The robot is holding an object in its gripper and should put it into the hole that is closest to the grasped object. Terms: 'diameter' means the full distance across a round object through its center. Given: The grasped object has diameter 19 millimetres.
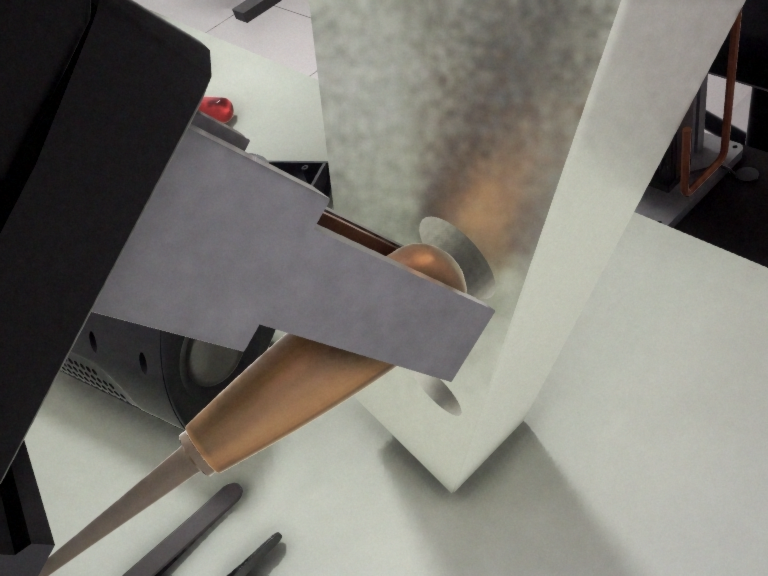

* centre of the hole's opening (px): (456,258)
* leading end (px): (454,263)
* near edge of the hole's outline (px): (473,243)
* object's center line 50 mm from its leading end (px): (250,416)
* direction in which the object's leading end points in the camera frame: [0.79, -0.58, 0.22]
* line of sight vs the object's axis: 71.9 deg
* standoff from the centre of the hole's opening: 1 mm
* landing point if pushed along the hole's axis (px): (458,260)
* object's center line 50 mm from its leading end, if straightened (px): (265,433)
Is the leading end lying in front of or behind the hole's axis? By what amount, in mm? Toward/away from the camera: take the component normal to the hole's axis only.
0 mm
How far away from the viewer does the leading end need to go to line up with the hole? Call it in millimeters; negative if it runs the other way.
0
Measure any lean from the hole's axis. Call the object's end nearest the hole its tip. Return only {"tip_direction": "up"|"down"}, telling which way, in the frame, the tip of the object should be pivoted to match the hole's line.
{"tip_direction": "up"}
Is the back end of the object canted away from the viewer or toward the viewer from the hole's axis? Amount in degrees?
away, 5.8 deg
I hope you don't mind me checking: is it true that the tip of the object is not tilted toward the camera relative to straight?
No
